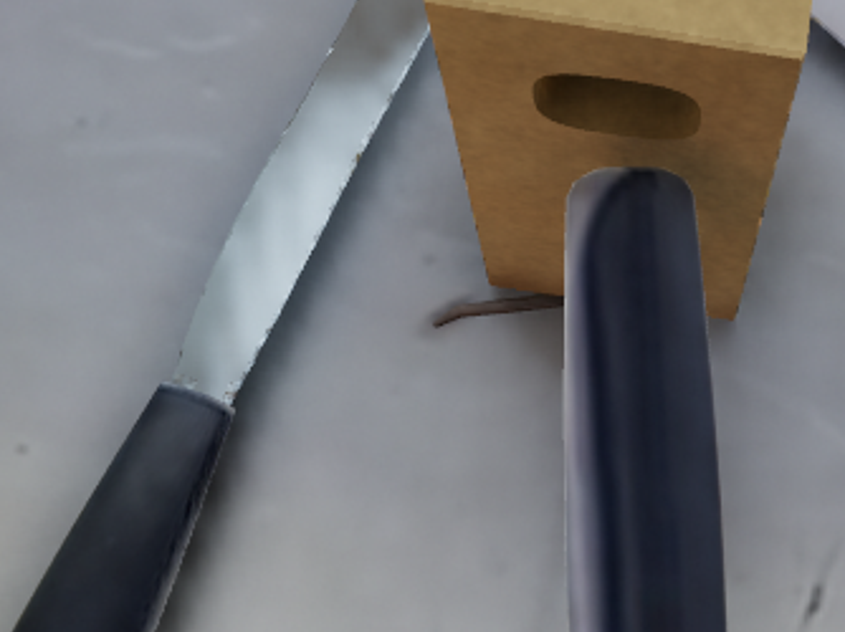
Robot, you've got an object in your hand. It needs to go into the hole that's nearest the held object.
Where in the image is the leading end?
(629, 171)
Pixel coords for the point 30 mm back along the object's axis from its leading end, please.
(641, 475)
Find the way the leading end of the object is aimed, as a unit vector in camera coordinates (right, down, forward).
[-0.05, -0.97, 0.24]
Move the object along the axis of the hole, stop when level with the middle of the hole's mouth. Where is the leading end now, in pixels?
(635, 133)
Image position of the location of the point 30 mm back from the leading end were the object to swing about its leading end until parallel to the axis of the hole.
(583, 471)
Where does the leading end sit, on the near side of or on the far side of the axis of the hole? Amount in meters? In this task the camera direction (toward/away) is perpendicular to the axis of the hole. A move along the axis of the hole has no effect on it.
far side, 0.0044 m
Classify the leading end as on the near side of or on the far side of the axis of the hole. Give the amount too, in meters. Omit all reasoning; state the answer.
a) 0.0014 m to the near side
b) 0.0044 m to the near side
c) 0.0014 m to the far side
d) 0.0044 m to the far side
d
